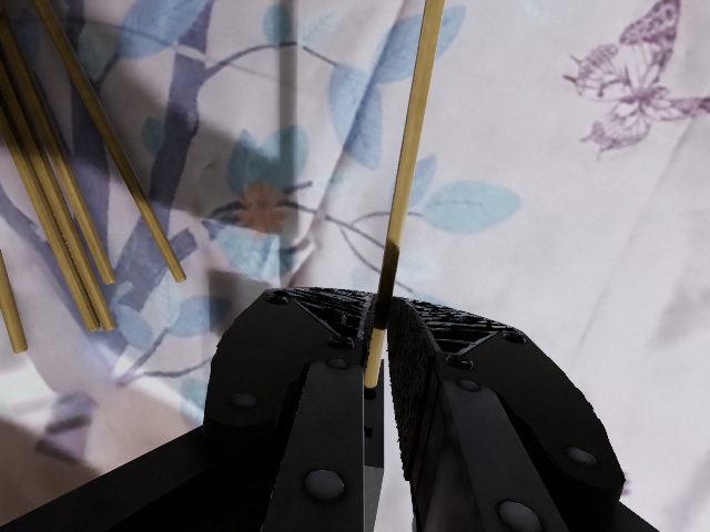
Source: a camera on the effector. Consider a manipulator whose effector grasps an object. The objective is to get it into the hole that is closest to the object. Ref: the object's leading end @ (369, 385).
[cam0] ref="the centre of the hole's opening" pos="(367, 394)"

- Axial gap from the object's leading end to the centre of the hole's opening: 1.6 mm
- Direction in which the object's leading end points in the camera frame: [-0.15, 0.97, 0.21]
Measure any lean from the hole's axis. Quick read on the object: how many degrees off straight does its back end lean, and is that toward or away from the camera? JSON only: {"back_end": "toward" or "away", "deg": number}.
{"back_end": "away", "deg": 5.6}
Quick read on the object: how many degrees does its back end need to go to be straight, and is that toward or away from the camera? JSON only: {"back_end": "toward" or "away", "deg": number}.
{"back_end": "toward", "deg": 5.6}
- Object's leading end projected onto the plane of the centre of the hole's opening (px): (368, 388)
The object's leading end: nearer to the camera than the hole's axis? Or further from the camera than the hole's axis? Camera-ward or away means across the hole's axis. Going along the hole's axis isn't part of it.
Further
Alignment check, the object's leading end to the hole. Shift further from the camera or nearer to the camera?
Nearer
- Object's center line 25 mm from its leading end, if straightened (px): (378, 324)
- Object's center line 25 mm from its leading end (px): (380, 322)
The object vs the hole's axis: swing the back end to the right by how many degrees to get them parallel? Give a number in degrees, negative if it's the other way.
-1.0
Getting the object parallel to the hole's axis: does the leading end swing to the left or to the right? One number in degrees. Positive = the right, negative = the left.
1.0
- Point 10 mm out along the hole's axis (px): (371, 370)
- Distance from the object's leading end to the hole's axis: 3.3 mm
